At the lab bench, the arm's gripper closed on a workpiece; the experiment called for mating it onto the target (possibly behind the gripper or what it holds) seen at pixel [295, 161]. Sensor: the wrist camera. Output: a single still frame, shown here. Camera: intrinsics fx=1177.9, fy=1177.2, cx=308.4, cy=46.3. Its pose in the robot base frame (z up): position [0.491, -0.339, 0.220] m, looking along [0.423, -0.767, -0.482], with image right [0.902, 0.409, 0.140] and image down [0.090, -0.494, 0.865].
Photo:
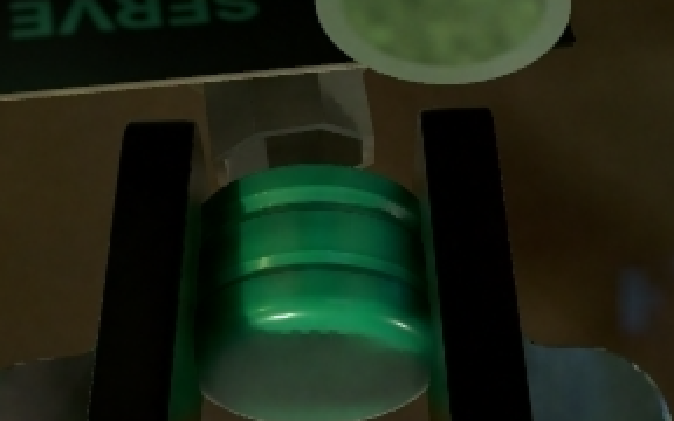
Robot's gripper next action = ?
Tilt the workpiece's tail end 6.2° right and 12.6° to the far side, pivoting on its leading end. Shift the workpiece 9.4 mm to the far side. Then push it straight on.

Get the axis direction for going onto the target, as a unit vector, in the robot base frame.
[0.00, 0.00, -1.00]

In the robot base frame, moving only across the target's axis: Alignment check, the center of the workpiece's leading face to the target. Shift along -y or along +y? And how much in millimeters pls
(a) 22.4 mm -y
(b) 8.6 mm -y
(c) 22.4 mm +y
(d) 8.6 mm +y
b

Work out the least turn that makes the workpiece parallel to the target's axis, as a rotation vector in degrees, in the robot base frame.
[8, 11, 0]

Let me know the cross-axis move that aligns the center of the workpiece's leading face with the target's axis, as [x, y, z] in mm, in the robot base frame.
[3.8, -8.6, 0.0]
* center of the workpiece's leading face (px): (311, 231)
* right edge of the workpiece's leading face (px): (431, 224)
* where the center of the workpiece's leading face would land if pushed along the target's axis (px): (295, 127)
